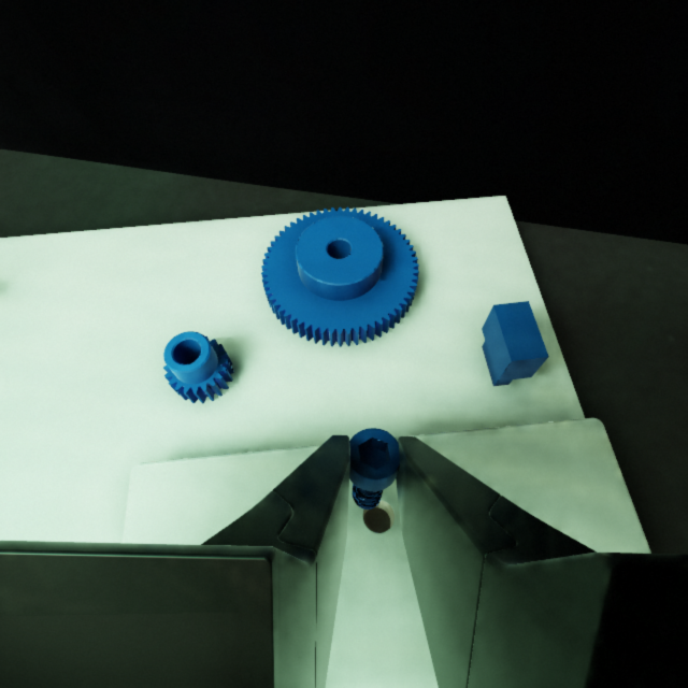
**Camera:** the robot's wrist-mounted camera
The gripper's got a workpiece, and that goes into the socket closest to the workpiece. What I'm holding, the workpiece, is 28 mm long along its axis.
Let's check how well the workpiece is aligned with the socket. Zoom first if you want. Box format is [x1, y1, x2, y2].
[310, 440, 450, 580]
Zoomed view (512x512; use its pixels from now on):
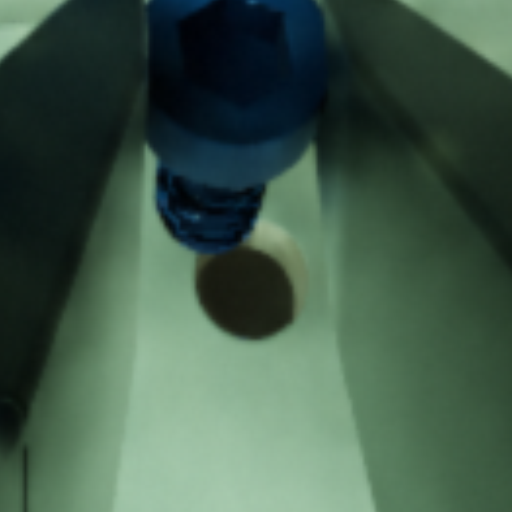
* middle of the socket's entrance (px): (251, 278)
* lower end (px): (207, 199)
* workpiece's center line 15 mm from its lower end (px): (220, 126)
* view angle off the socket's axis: 8°
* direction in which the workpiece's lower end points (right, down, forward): [-0.02, 0.60, 0.80]
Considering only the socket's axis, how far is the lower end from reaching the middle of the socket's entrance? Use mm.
Can't tell exactly from nearly end-on: probably 0 to 15 mm. A look from the side would help.
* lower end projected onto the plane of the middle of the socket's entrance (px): (203, 225)
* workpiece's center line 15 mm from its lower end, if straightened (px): (213, 159)
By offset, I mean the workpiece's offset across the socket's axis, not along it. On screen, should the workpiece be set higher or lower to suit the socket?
lower
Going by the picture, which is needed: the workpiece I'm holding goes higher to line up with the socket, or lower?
lower
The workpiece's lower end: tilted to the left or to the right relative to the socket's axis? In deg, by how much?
left, 2°
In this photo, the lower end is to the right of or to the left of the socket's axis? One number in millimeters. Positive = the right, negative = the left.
-3.8
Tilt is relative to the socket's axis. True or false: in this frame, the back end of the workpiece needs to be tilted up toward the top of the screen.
False
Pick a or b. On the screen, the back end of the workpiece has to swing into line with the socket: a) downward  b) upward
a
